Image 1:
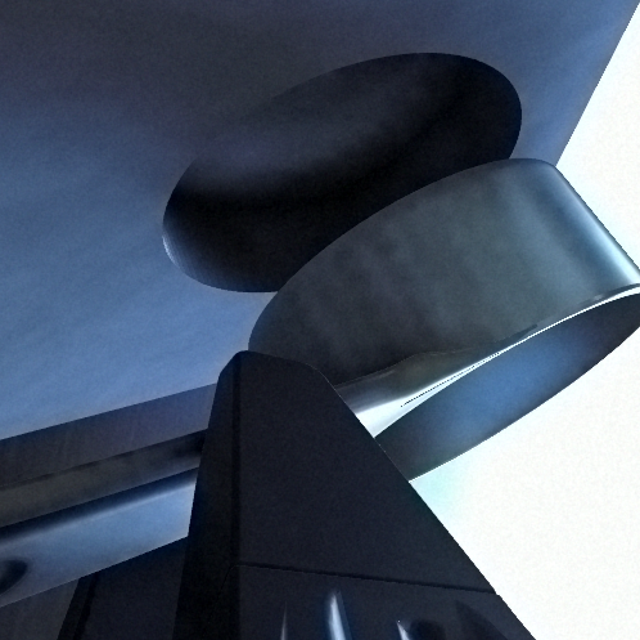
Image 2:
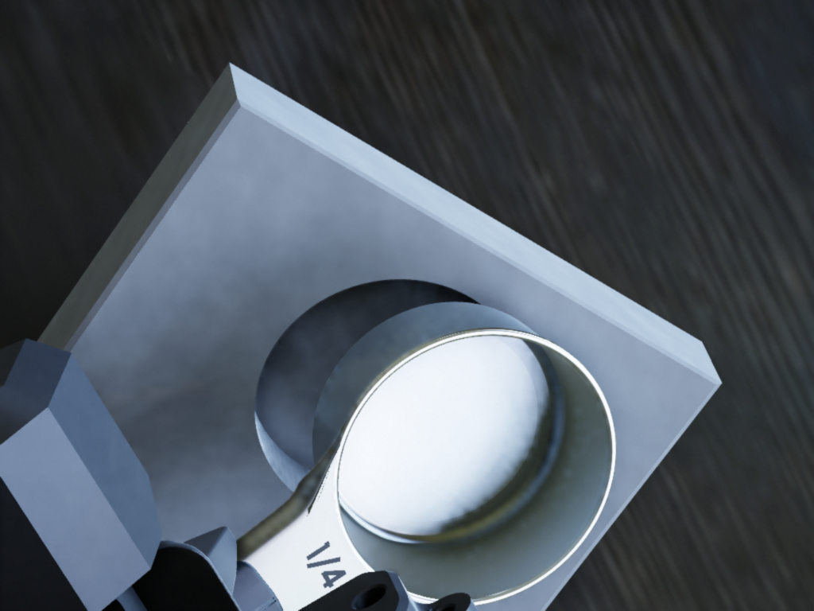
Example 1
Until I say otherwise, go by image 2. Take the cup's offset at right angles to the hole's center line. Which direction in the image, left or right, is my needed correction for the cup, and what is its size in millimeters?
Left, 7.9 mm
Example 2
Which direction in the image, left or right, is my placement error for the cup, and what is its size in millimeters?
Right, 7.9 mm
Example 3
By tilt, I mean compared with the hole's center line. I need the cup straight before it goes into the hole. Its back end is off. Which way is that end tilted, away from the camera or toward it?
Toward the camera.
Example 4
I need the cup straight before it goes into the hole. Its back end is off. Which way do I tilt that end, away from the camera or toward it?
Away from the camera.
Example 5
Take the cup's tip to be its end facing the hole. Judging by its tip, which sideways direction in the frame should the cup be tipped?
Right
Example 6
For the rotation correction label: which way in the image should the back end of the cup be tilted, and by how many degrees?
Left, 10.6°
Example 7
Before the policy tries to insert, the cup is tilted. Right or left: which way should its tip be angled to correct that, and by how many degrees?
Right, 10.6 degrees
